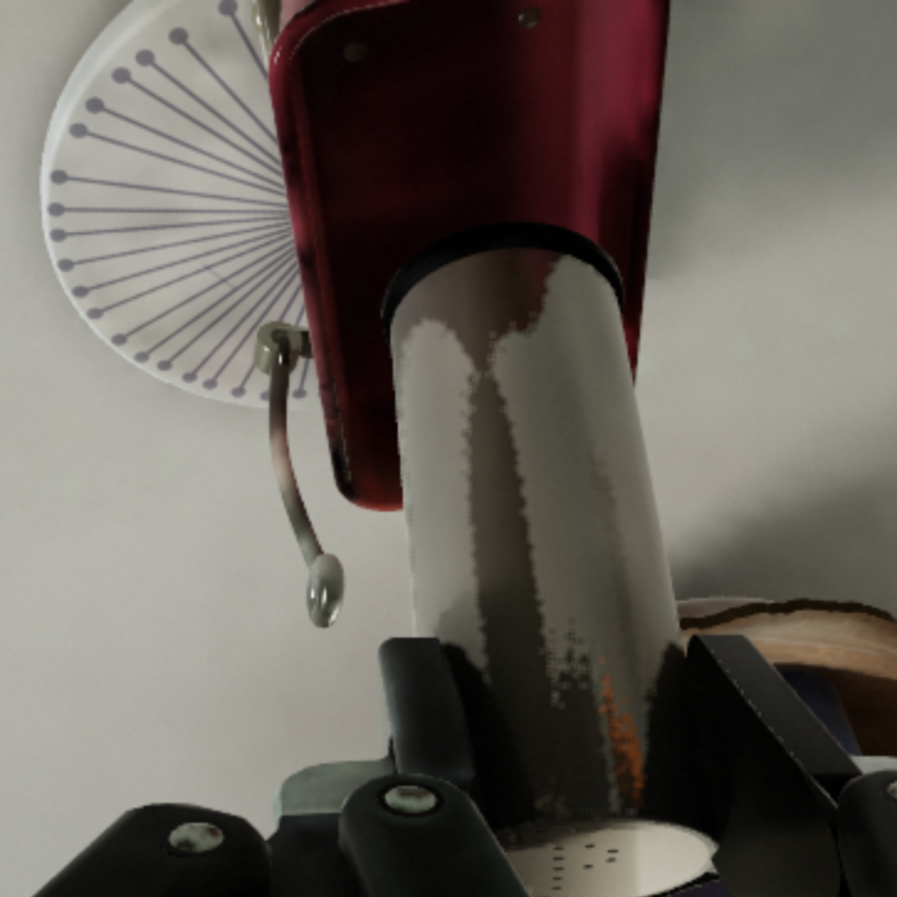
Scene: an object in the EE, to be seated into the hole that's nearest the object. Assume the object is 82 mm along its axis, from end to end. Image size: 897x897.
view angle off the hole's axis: 45.8°
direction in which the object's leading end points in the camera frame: [-0.03, -0.84, 0.54]
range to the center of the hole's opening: 21.0 cm
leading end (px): (500, 302)
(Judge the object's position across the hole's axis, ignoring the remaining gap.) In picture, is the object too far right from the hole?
Yes
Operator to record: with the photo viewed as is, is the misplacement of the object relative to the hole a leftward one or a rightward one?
Rightward
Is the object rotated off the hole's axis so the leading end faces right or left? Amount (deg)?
right, 7.4°
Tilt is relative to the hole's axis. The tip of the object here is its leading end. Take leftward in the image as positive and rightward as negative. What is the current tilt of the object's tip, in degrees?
-7.4°
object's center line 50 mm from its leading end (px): (542, 613)
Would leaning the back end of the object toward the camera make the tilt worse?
No
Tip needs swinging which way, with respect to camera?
Away from the camera.
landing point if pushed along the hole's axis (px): (494, 281)
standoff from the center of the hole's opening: 4 mm
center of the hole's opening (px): (479, 284)
